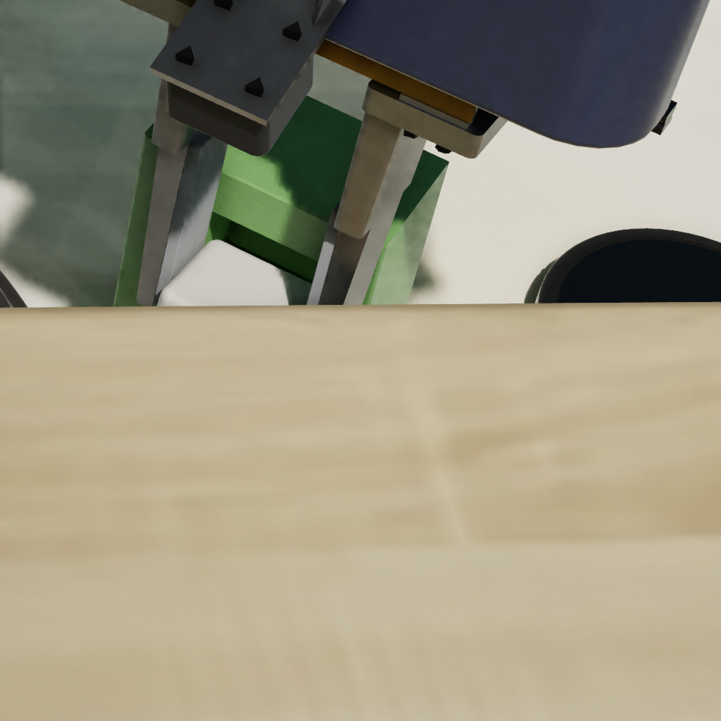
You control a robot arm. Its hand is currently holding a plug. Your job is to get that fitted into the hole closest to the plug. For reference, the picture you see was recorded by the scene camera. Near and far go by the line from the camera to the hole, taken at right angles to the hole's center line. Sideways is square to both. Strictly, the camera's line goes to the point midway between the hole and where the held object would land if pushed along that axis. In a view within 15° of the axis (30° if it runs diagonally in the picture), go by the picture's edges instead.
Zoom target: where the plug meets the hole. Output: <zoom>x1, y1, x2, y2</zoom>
<zoom>120, 70, 440, 390</zoom>
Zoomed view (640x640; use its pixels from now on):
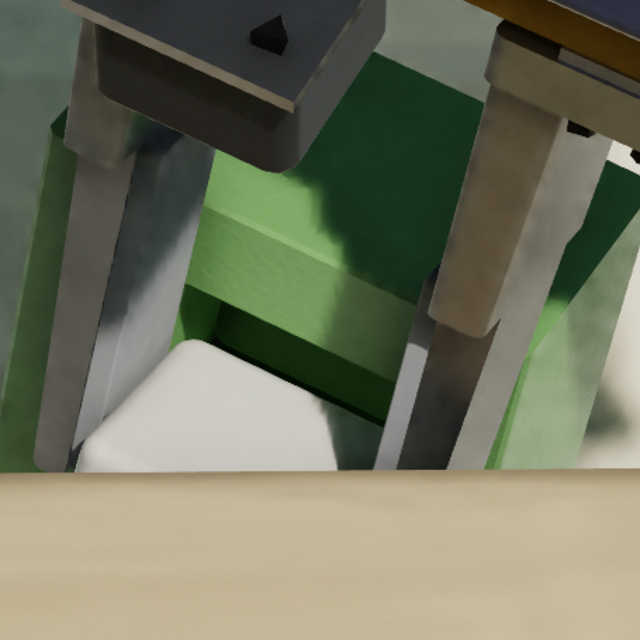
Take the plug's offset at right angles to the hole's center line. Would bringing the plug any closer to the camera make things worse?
No
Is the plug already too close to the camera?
No
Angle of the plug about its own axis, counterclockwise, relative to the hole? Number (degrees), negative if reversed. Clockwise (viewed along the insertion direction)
-1
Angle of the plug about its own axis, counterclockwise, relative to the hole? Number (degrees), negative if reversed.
-1
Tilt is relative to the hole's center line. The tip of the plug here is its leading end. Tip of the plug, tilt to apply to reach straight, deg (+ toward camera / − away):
6°
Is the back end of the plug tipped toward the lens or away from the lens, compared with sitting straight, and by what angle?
Toward the lens, 6°
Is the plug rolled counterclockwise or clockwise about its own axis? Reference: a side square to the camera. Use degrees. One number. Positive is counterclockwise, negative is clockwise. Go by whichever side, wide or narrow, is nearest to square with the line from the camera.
+19
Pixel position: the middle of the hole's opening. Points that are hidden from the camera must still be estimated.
[285, 414]
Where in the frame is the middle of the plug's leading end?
[284, 455]
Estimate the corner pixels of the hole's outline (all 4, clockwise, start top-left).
[172, 276], [436, 402], [396, 550], [140, 426]
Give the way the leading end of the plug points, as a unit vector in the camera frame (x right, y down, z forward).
[0.38, -0.51, 0.77]
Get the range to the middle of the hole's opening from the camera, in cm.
62.7 cm
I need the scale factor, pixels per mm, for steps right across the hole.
8.1
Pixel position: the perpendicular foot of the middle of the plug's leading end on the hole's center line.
[272, 430]
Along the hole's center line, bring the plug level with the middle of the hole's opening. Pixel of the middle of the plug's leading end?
[297, 439]
